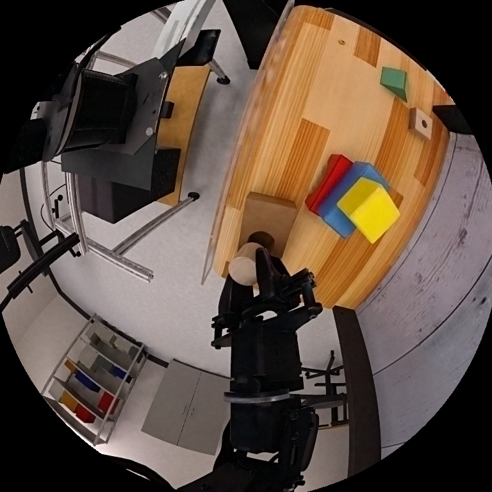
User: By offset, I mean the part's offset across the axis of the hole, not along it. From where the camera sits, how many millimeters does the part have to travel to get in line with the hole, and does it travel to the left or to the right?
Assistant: 4.7 mm, to the right
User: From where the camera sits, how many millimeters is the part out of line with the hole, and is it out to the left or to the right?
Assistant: 4.7 mm, to the left
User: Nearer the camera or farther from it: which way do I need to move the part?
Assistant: Nearer the camera.
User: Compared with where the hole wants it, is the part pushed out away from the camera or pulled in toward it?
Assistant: Pushed out
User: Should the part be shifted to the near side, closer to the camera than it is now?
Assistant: Yes
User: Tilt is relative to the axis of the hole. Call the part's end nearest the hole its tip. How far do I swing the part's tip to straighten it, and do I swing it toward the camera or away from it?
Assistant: 4°, toward the camera
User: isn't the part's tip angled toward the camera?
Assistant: no
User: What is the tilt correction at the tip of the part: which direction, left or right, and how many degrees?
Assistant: Left, 9°
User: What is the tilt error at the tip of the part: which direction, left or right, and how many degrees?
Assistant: Right, 9°
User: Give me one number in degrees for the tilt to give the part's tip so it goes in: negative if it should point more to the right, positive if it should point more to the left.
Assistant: +9°
